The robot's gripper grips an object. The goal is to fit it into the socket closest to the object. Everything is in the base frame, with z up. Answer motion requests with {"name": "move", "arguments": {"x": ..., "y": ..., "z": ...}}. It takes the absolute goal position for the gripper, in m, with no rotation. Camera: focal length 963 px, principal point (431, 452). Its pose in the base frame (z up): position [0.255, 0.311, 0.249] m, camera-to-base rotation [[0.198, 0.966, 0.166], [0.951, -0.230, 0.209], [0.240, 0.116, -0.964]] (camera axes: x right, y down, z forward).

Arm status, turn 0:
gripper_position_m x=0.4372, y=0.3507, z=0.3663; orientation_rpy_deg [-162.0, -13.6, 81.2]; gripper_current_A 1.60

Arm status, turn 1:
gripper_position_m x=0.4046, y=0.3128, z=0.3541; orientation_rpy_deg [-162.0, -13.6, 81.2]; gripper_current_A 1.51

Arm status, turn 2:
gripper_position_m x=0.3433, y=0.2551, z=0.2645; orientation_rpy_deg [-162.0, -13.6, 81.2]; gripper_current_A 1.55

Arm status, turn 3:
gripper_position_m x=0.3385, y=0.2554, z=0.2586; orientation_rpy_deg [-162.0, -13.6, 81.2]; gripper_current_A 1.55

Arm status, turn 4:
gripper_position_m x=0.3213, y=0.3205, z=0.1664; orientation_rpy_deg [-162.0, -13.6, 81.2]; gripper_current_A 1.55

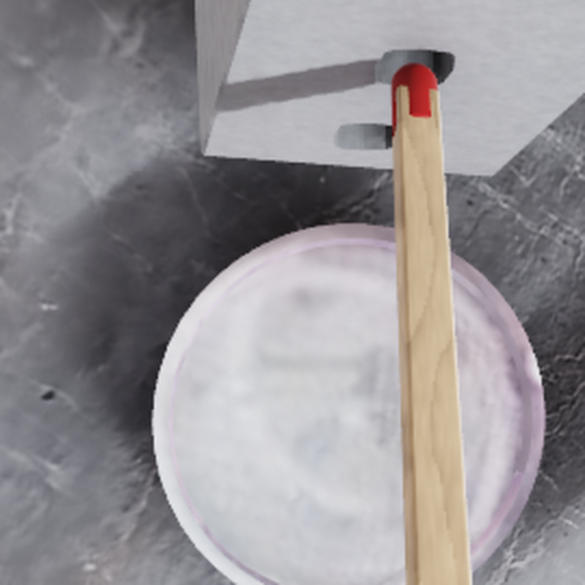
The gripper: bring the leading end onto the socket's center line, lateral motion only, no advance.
{"name": "move", "arguments": {"x": 0.3218, "y": 0.3211, "z": 0.1646}}
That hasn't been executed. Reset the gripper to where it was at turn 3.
{"name": "move", "arguments": {"x": 0.3385, "y": 0.2554, "z": 0.2586}}
